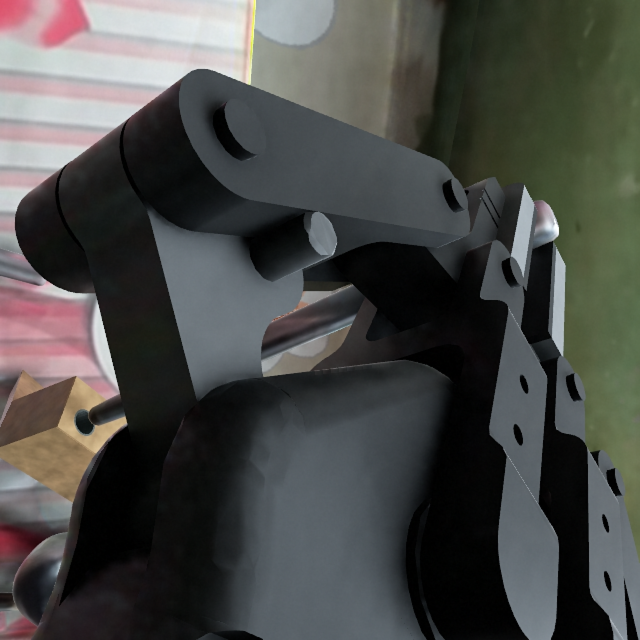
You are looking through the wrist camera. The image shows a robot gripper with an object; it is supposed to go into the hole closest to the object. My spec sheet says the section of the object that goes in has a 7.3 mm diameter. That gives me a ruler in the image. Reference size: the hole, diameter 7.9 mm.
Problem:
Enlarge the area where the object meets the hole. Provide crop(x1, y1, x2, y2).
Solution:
crop(60, 360, 160, 460)
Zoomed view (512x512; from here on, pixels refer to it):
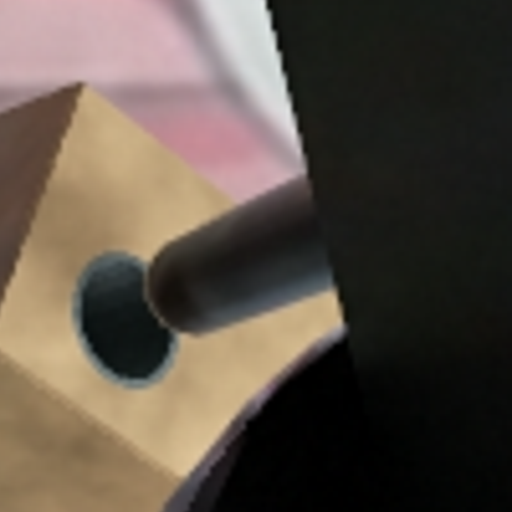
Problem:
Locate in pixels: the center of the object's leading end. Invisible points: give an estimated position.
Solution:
(177, 292)
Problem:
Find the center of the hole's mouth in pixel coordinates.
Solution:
(127, 320)
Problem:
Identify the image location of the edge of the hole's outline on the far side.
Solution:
(168, 305)
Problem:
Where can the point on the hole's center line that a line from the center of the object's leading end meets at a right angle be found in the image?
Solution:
(190, 297)
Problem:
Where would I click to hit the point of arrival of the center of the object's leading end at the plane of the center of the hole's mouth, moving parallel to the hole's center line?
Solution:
(114, 315)
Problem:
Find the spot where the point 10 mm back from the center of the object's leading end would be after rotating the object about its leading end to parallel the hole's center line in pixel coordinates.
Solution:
(294, 251)
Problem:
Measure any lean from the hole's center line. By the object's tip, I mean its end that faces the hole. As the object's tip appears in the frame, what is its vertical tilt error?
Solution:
Tip tilted down
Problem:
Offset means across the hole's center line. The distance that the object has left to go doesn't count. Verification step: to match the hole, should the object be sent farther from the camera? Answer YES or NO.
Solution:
YES
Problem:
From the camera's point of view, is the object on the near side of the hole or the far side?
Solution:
The near side.
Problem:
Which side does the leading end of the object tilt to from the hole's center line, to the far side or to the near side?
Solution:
Far side
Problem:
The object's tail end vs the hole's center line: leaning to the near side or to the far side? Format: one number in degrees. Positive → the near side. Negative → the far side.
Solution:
6
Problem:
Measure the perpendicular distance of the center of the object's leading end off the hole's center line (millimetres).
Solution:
1.1
